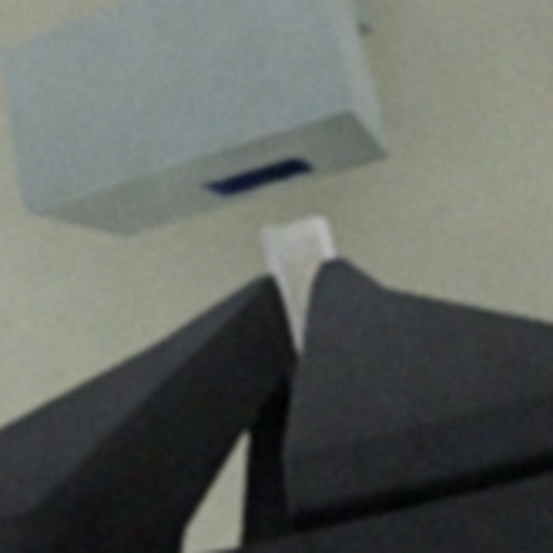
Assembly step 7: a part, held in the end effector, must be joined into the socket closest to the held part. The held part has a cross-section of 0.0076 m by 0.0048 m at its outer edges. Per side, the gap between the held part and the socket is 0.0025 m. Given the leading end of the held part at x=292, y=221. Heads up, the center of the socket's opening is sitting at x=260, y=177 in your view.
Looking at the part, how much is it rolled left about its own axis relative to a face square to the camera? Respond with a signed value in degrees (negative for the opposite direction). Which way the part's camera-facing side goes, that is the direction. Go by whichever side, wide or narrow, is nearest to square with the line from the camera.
23

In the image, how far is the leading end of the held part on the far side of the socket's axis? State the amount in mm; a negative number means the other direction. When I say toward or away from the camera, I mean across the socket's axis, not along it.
-2

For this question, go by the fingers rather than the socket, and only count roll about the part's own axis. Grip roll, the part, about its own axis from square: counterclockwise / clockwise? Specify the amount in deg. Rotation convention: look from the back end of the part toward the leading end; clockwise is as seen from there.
Counterclockwise, 16°
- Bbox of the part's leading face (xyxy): [260, 212, 323, 229]
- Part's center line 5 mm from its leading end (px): x=301, y=257
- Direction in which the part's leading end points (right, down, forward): [-0.24, -0.97, 0.07]
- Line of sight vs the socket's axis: 76°
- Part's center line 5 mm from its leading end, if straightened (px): x=301, y=257
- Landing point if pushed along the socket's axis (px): x=280, y=170
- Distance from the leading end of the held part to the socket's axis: 3 mm
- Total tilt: 0°
